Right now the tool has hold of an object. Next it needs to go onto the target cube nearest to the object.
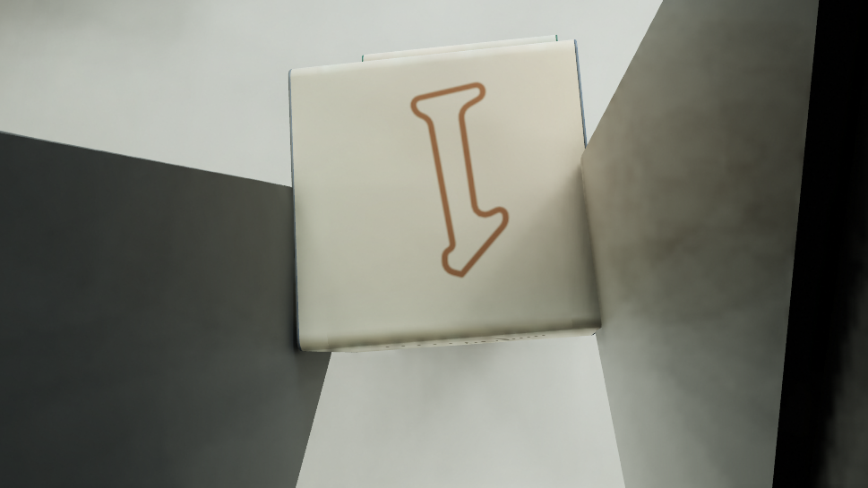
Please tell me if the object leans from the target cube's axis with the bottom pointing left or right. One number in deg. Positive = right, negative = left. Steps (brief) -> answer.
Bottom at (465, 230)
30 mm back along its center line: (431, 189)
If it were straight, that would be at (430, 187)
The difference has a component of 0.9 px right
At about 9.76 px/mm, that's 0.9 / 9.76 = 0.1 mm
Its upper end leans asin(0.1 / 30) = 0° that way
Answer: 0

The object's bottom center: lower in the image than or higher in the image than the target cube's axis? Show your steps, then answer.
Bottom at (465, 230), target cube at (464, 135)
Gap along the axis ≈ 12.3 mm
Pushed straight on, it lands at (476, 242)
Its miss has a component of 107.2 px down in the image
Scale that way ≈ 6.67 px/mm
Offset = 107.2 / 6.67 = 16.1 mm
Answer: lower

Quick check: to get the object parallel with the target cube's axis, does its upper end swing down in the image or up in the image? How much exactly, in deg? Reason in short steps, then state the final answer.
Bottom at (465, 230)
30 mm back along its center line: (431, 189)
If it were straight, that would be at (430, 187)
The difference has a component of 2.5 px down in the image
At about 9.69 px/mm, that's 2.5 / 9.69 = 0.3 mm
Its upper end leans asin(0.3 / 30) = 1° that way, so its bottom points up in the image
Answer: up, 1°

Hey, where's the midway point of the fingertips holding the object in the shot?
(450, 217)

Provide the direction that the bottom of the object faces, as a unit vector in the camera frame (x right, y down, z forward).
[0.12, 0.21, 0.97]

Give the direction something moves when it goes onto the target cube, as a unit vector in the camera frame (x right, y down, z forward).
[0.12, 0.21, 0.97]

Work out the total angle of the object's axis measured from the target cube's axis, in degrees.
1°
